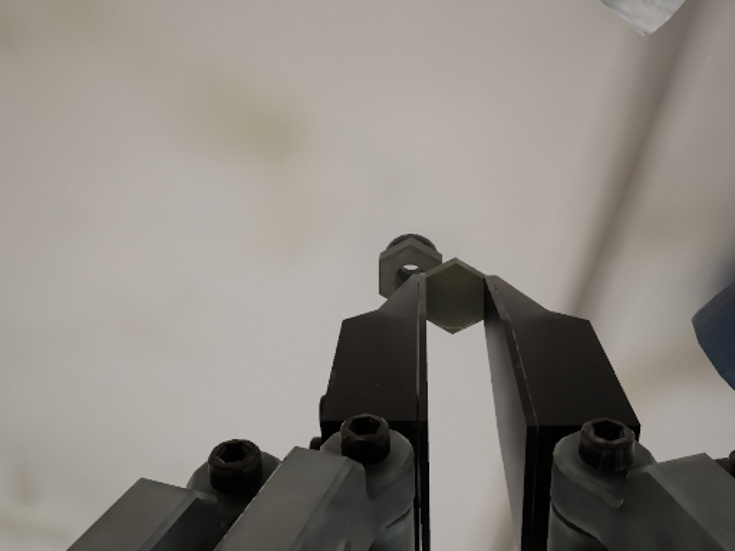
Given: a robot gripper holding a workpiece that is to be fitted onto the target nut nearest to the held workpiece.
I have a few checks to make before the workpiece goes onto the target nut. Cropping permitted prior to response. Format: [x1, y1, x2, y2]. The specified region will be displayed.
[310, 150, 530, 370]
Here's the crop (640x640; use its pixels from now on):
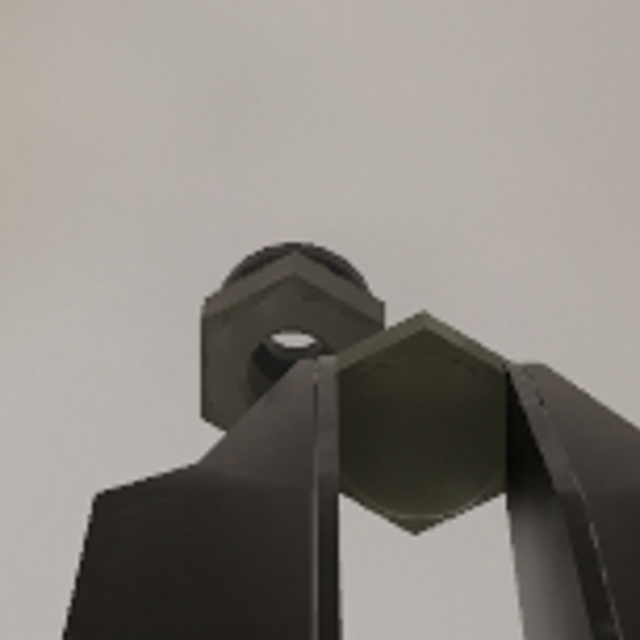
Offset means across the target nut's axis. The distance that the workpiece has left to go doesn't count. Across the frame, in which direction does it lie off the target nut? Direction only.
right
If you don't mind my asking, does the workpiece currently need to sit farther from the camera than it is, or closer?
farther
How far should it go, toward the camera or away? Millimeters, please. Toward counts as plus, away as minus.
-4 mm
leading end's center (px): (417, 410)
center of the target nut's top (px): (291, 376)
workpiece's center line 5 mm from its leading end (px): (421, 439)
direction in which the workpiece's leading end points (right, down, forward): [0.07, -0.36, 0.93]
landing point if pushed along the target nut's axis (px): (413, 332)
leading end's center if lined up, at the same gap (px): (284, 457)
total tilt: 2 degrees
